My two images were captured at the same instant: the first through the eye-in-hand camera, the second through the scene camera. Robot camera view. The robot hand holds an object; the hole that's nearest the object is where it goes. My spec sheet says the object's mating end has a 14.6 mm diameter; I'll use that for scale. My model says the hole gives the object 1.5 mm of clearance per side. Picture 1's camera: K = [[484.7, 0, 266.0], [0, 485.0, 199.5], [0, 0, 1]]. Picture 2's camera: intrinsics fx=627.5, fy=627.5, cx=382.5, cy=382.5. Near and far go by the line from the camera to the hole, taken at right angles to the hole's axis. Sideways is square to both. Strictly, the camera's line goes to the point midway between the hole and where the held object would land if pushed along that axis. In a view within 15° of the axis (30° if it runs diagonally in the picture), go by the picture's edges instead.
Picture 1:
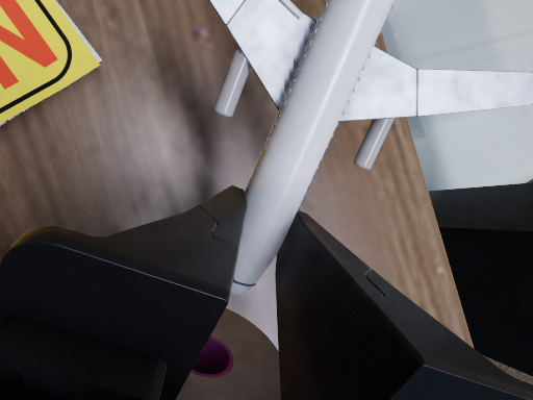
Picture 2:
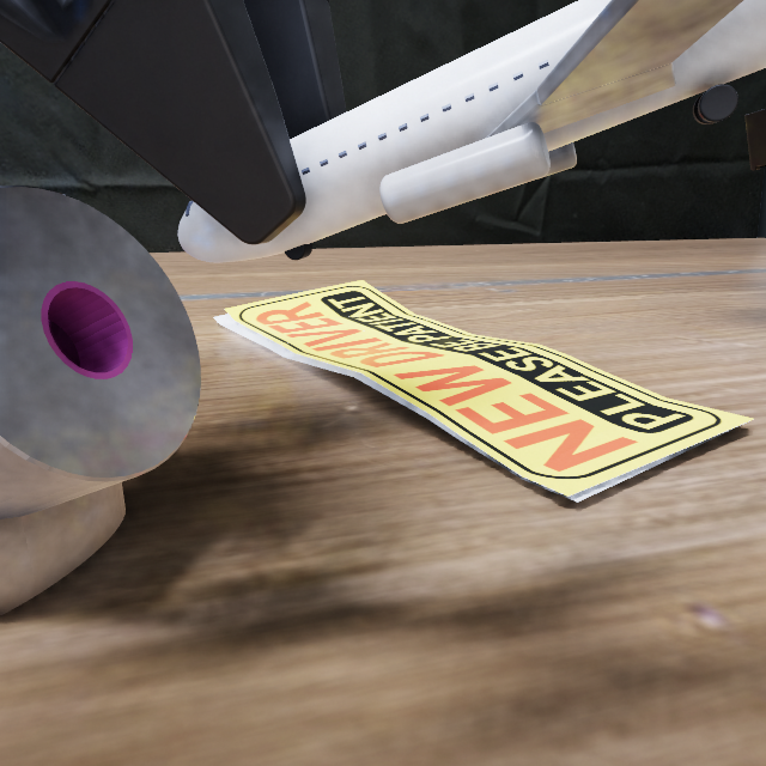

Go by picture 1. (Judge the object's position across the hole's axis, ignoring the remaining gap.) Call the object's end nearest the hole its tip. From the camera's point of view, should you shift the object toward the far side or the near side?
The far side

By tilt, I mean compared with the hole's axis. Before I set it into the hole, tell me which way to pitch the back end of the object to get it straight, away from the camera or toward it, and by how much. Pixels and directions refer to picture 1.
Toward the camera by 6°

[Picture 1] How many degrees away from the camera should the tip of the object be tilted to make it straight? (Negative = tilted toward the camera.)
6°

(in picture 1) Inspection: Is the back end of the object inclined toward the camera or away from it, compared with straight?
The back end is inclined 6° away from the camera.
